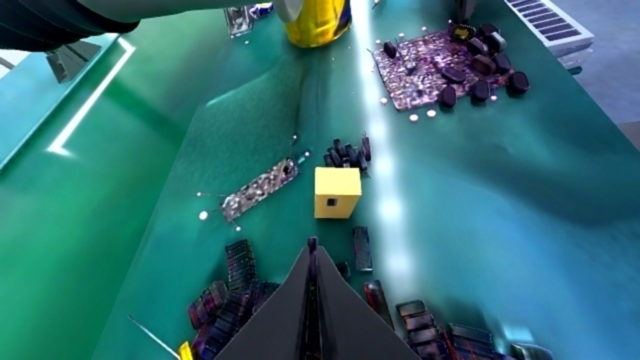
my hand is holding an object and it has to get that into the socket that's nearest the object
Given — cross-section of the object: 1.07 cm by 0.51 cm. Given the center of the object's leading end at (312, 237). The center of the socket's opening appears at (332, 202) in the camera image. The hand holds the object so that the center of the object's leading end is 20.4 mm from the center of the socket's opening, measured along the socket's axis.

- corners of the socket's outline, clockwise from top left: (327, 198), (337, 198), (335, 205), (326, 205)
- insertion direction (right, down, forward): [0.00, -0.88, 0.47]
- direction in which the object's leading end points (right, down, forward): [-0.02, -0.93, 0.37]
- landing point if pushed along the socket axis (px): (313, 201)

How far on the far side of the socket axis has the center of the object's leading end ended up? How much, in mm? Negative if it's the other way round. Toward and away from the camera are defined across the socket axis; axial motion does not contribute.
-1.3

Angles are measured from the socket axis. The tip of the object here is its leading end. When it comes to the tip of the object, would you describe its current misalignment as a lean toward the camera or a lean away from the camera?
Toward

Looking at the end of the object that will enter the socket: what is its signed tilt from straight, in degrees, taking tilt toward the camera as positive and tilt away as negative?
6.4°

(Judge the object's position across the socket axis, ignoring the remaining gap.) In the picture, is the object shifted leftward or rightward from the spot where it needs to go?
It's shifted leftward.
